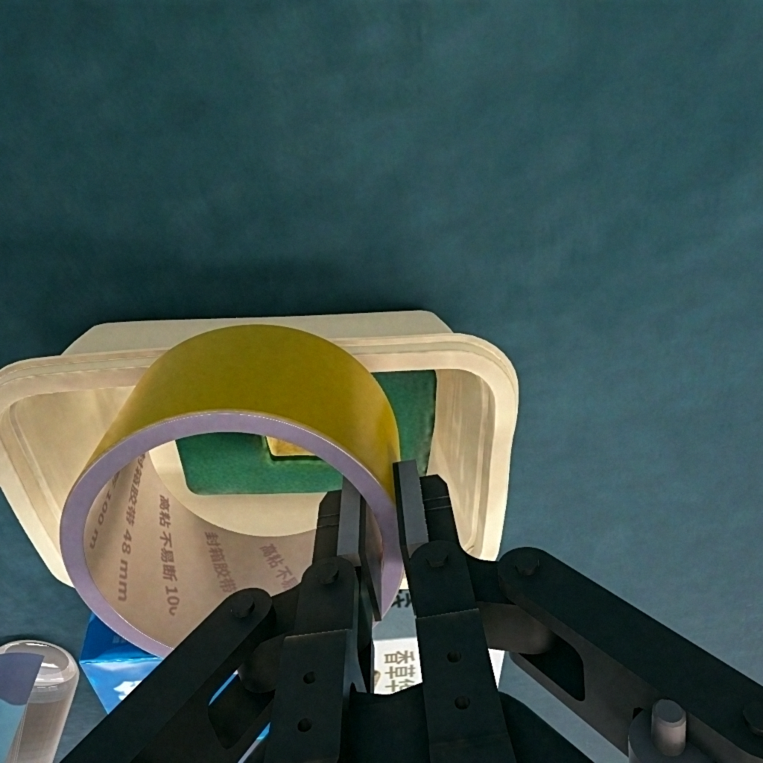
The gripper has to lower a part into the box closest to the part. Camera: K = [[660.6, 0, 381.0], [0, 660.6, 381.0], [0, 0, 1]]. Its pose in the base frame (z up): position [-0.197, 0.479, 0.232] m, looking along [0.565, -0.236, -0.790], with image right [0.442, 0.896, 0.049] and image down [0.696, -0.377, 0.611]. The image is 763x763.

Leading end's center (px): (266, 446)
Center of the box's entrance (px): (264, 495)
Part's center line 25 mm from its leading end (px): (254, 493)
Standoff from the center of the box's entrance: 8.5 mm
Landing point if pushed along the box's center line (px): (268, 429)

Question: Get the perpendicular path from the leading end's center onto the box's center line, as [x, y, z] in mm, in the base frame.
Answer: [27.1, -18.8, 0.0]

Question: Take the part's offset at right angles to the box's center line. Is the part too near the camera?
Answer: Yes

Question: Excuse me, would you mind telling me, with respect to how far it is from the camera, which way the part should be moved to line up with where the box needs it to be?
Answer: Farther from the camera

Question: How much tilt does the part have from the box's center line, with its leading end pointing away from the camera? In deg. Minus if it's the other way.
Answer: 9

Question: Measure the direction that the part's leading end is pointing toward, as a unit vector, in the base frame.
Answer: [0.16, -0.04, -0.99]

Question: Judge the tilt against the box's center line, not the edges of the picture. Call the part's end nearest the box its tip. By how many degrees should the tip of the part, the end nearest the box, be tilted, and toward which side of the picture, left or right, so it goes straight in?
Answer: 4° to the left

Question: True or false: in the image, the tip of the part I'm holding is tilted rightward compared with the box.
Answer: True
